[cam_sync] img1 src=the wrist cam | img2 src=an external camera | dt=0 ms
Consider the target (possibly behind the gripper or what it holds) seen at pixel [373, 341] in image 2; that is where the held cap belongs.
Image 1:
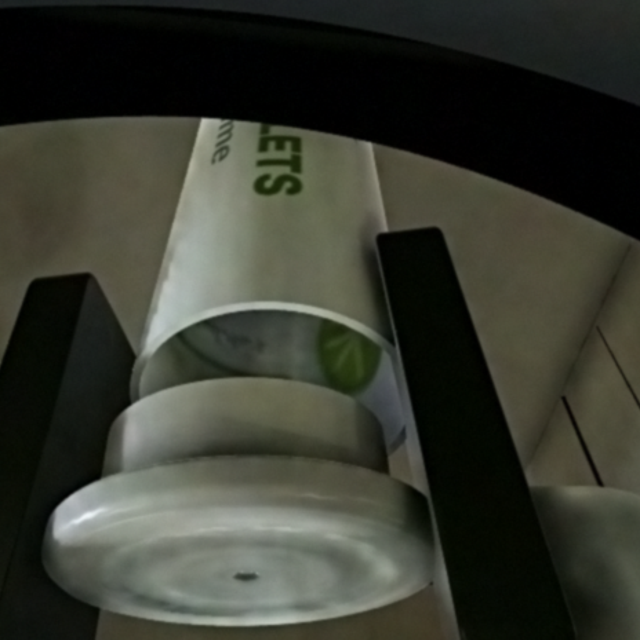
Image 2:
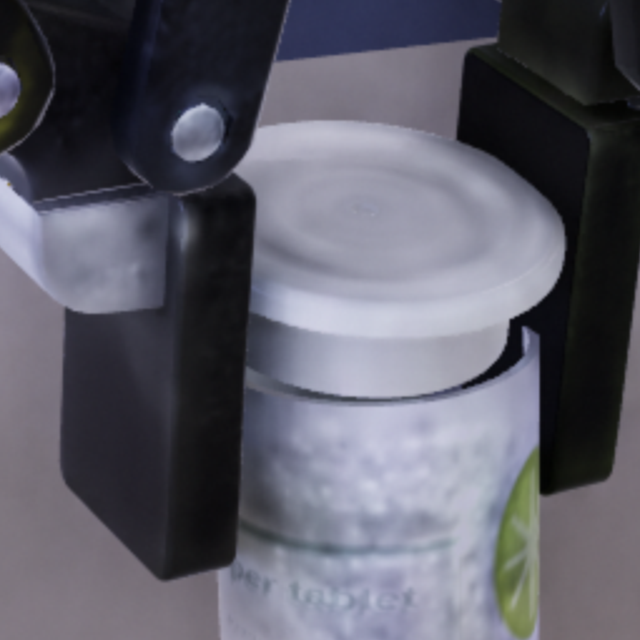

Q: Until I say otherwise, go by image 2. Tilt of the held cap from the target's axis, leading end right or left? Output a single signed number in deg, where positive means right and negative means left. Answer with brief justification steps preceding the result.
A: Leading end at (353, 316)
10 mm back along its center line: (364, 217)
If it were straight, that would be at (350, 210)
The difference has a component of 13.7 px right
At about 11.49 px/mm, that's 13.7 / 11.49 = 1.2 mm
Its rear end leans asin(1.2 / 10) = 7° that way, so its leading end points left
Answer: -7
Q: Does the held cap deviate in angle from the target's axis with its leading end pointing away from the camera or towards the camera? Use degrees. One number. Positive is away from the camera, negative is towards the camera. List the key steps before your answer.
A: If it were straight, the held cap would be seen about 68° from end-on
It's seen about 60° from end-on
Its rear end leans 68 - 60 = 8° towards the camera, so its leading end points away from the camera
Answer: 8
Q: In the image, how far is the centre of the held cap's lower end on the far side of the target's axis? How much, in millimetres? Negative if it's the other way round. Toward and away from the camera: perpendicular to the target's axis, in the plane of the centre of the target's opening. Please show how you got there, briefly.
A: Image 2: leading end at (353, 316), target at (373, 341)
Image 1: leading end at (246, 445), target at (273, 405)
Let g be the gap along the axis, d the offset away from image 2's camera, and s the offset to the right in image 2
s ≈ -1.7 mm
In image 2 it looks 2.2 mm out along the axis: 0.93 g + 0.38 d = 2.2
In image 1 it looks 3.8 mm out along the axis: 0.81 g - 0.55 d + 0.19 s = 3.8
Solving: g = 3.4 mm, d = -2.5 mm
Answer: -2.5
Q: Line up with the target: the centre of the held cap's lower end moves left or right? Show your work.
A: Leading end at (353, 316), target at (373, 341)
Gap along the axis ≈ 3.4 mm
Pushed straight in, it lands at (354, 352)
Its miss has a component of 19.2 px left
Scale that way ≈ 11.21 px/mm
Offset = 19.2 / 11.21 = 1.7 mm
Answer: Right
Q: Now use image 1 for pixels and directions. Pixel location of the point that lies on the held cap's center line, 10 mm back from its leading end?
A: (246, 564)
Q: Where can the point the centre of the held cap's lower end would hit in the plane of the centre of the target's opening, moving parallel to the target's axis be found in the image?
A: (249, 415)
